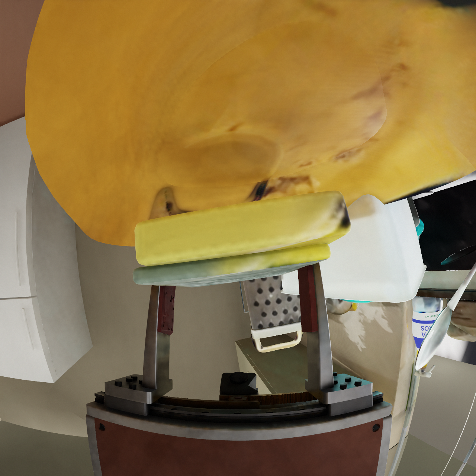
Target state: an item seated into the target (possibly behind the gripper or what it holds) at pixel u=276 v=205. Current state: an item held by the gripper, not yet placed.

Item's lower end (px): (239, 236)
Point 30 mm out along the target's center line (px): (285, 259)
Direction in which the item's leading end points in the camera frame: [-0.15, -0.97, 0.20]
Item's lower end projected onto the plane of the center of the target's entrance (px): (236, 215)
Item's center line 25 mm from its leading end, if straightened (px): (245, 278)
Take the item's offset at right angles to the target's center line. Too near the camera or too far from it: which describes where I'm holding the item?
Too far from it.
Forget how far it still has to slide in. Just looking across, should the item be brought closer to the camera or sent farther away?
closer
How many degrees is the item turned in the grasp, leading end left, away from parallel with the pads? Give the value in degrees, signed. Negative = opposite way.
+8
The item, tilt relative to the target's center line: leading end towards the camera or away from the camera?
Away
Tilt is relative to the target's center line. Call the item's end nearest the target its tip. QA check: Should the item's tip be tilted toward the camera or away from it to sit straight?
The tip should be tilted 7° toward the camera.
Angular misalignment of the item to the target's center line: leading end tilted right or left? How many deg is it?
Left, 1°
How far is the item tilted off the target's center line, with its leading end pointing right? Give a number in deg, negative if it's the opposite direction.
-1
